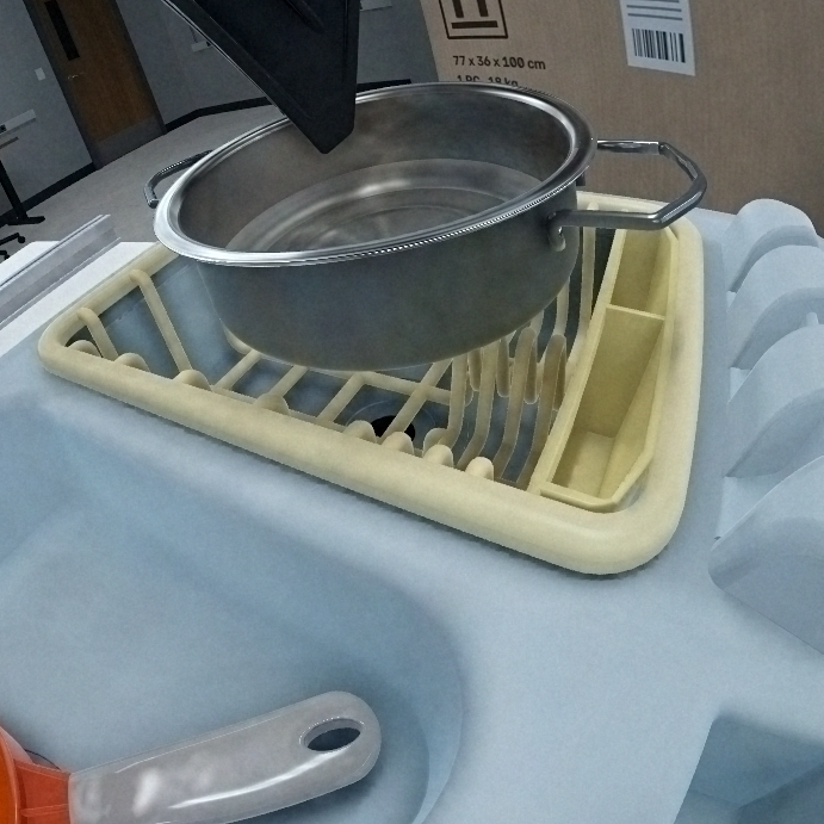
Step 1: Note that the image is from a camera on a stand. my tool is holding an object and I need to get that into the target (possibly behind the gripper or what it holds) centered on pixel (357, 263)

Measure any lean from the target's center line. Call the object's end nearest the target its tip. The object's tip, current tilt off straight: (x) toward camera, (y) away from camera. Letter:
y
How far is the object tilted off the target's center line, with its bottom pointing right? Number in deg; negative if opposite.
2
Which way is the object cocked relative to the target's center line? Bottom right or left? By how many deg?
2° right
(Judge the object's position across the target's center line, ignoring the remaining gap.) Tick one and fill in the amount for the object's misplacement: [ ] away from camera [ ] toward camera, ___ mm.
Toward camera, 16 mm
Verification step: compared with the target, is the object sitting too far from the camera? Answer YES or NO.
NO
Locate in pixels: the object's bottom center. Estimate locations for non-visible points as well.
[393, 256]
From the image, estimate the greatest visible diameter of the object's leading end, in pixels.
345
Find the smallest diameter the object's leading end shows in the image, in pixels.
186
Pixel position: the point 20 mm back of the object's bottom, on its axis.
[375, 183]
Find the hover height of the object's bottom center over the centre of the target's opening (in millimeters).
8
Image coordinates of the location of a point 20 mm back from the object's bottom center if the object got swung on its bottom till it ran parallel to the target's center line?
[378, 181]
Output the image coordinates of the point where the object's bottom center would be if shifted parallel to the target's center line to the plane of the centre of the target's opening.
[398, 285]
